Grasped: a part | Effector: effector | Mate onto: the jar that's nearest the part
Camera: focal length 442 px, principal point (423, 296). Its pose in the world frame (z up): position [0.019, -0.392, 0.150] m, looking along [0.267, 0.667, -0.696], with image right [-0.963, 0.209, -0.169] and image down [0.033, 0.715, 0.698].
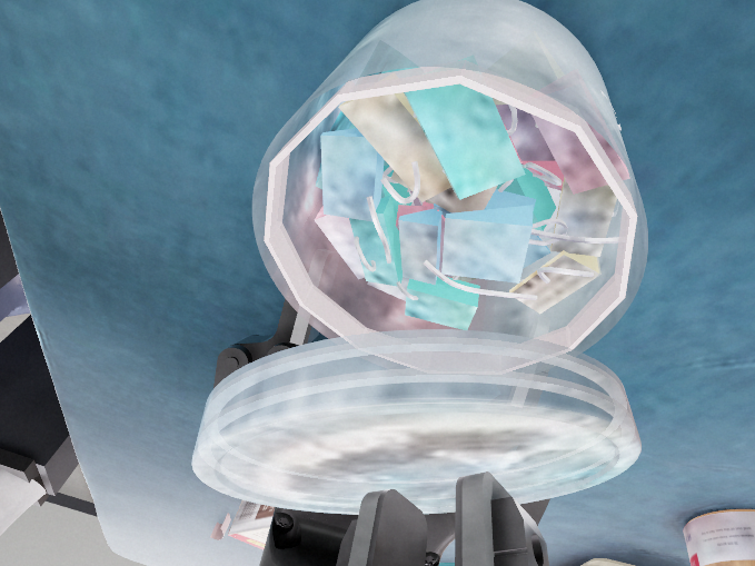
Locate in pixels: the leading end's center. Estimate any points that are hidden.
(418, 429)

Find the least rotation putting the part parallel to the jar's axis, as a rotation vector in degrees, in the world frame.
[12, 9, 0]

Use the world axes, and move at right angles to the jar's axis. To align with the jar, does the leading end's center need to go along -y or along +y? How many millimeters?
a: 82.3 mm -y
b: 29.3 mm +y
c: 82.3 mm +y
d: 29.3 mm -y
d

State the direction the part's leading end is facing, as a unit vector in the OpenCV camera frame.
[-0.04, -0.82, 0.57]

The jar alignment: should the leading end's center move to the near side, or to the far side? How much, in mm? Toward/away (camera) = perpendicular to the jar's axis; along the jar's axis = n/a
29.9 mm to the near side

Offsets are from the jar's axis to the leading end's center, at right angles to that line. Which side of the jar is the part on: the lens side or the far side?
the far side

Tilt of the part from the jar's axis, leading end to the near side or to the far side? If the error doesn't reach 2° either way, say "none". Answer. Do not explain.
Near side

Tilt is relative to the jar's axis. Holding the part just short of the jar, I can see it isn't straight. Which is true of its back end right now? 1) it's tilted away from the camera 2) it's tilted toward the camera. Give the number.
1

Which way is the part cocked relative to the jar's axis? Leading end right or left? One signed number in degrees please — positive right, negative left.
-13

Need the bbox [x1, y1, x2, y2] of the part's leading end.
[205, 329, 623, 476]

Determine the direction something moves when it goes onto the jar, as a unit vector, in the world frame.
[0.00, 0.00, -1.00]

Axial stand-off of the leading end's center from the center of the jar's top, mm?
29.4 mm

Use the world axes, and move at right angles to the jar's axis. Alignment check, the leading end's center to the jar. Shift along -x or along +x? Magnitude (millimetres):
6.8 mm -x

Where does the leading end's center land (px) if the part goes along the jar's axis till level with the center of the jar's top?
(435, 342)

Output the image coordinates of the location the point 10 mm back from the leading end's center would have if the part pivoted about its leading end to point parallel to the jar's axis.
(411, 466)

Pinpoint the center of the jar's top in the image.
(439, 268)
